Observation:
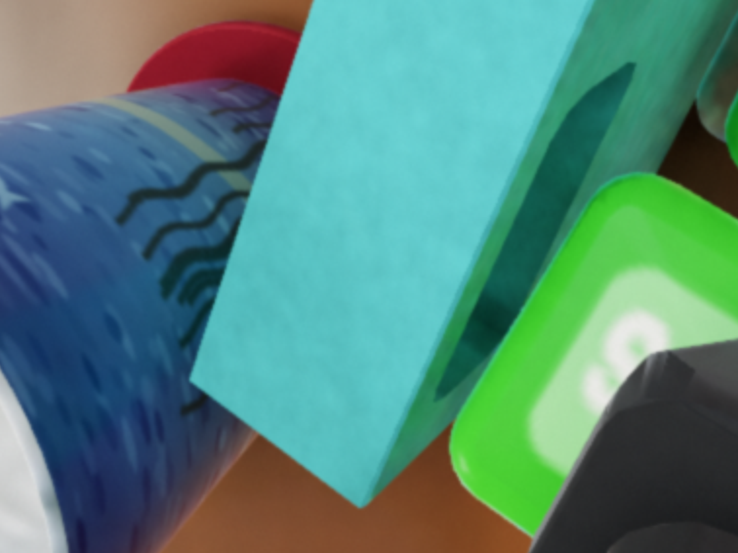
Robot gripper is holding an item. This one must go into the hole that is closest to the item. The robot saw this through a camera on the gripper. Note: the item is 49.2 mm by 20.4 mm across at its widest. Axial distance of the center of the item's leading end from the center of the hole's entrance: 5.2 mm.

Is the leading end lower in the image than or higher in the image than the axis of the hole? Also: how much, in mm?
8.1 mm lower
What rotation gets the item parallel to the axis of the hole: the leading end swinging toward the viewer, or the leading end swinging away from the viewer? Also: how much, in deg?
0°
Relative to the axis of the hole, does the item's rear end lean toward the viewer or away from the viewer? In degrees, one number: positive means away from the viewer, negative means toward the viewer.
0
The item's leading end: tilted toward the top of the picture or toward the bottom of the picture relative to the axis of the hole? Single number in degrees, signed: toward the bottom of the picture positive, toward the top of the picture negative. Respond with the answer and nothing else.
0
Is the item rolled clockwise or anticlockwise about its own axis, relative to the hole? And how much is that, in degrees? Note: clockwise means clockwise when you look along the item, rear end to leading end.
28° clockwise
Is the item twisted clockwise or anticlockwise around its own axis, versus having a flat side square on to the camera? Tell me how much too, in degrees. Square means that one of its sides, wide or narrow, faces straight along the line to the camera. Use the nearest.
8° anticlockwise
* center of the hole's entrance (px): (532, 237)
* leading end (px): (531, 307)
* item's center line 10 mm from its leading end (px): (593, 348)
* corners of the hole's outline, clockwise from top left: (567, 104), (646, 49), (505, 340), (423, 417)
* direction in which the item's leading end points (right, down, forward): [-0.80, -0.51, 0.30]
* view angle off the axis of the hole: 78°
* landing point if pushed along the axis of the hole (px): (500, 287)
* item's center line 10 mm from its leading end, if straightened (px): (593, 348)
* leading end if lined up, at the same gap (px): (563, 257)
